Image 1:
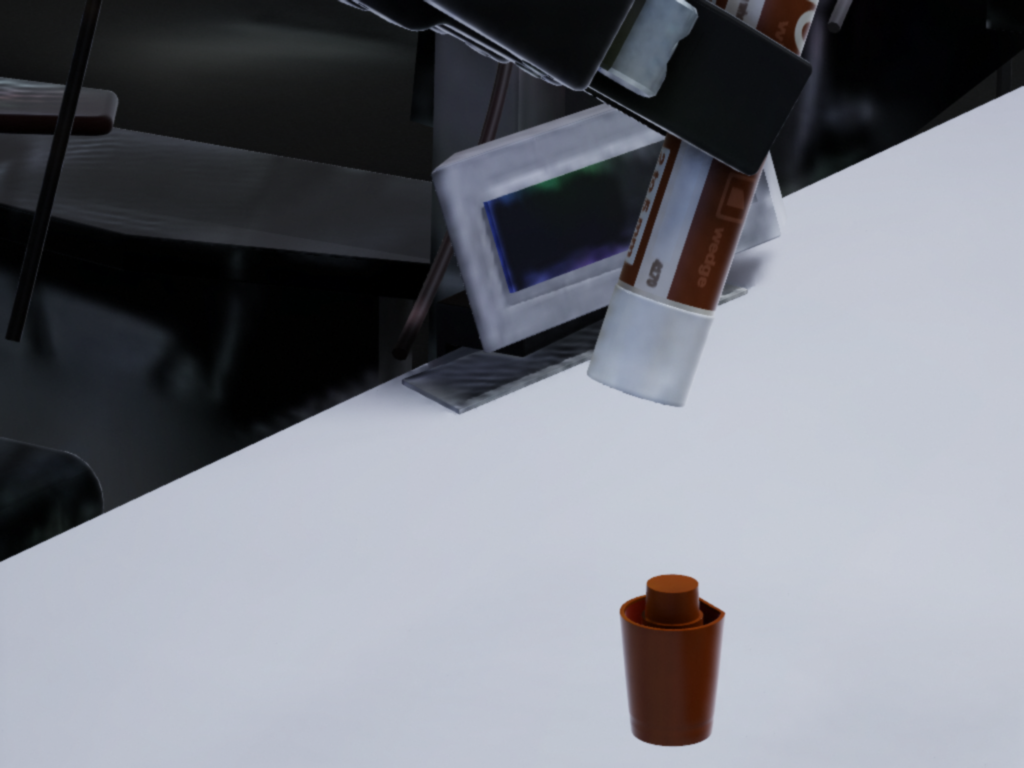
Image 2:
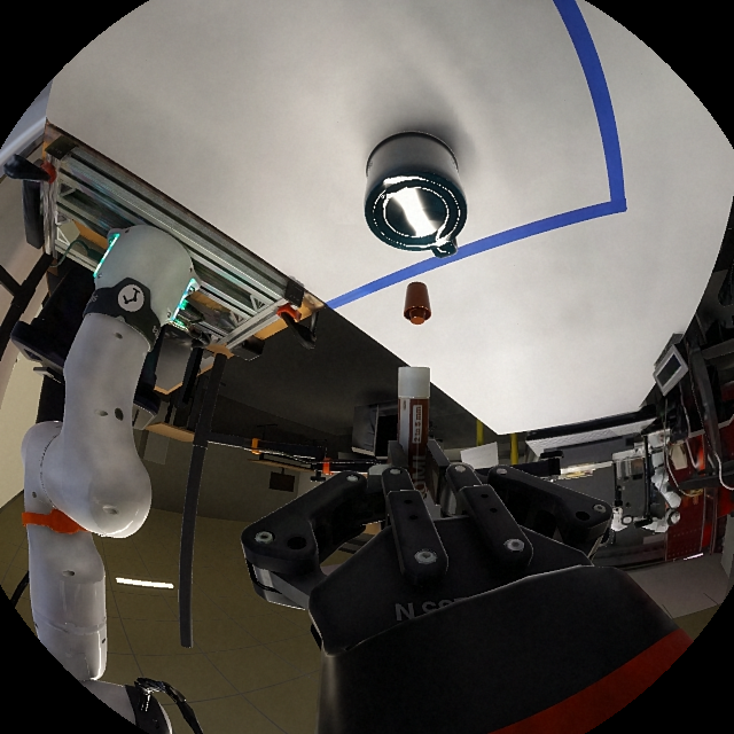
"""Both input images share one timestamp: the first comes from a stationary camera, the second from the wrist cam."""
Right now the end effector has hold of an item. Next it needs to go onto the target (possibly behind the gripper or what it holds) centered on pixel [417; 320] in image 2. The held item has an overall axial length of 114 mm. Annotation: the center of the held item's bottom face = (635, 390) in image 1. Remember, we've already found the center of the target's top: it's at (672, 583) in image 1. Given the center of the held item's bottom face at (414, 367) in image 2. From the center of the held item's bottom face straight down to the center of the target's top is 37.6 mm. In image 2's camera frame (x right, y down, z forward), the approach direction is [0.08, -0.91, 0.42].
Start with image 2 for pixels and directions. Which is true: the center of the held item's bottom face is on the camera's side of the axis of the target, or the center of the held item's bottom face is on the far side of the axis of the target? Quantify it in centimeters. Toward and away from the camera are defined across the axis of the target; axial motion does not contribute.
Camera's side, 0.89 cm
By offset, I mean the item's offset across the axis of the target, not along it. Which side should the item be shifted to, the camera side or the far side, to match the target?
The far side, 8.9 mm.
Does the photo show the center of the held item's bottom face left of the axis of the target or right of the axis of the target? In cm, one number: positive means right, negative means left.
-0.20
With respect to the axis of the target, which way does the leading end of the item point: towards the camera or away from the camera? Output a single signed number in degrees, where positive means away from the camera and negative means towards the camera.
-21
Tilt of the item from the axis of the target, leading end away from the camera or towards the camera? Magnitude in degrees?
Towards, 21 degrees
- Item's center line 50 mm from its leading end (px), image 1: (727, 112)
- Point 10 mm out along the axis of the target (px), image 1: (672, 529)
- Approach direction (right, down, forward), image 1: [0.01, 0.95, 0.30]
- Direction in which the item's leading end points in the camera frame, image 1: [-0.31, 0.94, 0.12]
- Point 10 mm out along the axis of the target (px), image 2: (417, 334)
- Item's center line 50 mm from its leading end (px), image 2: (412, 455)
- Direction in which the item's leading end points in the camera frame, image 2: [0.02, -1.00, 0.07]
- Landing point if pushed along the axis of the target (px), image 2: (414, 313)
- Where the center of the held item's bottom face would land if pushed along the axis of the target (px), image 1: (634, 596)
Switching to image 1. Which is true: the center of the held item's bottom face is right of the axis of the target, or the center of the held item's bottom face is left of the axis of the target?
Left
